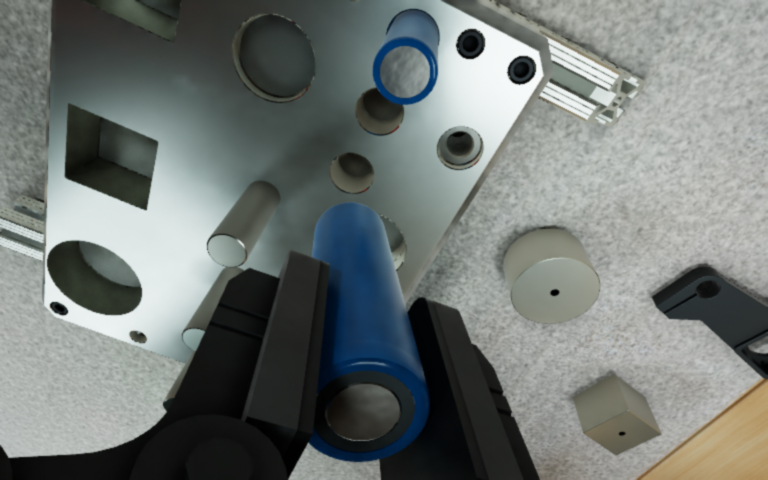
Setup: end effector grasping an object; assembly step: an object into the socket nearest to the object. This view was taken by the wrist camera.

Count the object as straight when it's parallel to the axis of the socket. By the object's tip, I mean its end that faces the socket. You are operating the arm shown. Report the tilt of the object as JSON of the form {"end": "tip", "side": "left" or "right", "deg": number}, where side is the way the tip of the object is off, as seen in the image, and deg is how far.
{"end": "tip", "side": "left", "deg": 7}
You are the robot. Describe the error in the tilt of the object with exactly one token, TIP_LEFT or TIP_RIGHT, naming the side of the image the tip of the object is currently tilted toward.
TIP_LEFT
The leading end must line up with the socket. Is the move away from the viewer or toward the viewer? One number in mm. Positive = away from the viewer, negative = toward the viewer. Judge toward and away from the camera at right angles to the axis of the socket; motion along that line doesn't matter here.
-6
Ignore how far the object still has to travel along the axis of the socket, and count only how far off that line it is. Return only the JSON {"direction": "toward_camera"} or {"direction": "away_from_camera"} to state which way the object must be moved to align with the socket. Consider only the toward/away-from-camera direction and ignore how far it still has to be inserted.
{"direction": "toward_camera"}
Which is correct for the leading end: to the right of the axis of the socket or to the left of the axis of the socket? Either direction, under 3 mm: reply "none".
none
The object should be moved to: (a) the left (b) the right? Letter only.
a
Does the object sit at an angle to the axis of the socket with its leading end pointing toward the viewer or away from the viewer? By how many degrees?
away, 13°
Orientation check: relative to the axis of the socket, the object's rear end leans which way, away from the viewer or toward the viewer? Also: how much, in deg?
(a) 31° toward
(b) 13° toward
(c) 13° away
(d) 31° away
b
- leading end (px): (350, 234)
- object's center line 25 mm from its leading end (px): (353, 279)
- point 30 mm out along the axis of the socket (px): (370, 140)
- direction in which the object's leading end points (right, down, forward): [-0.10, -0.38, 0.92]
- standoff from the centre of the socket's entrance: 80 mm
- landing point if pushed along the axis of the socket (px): (380, 127)
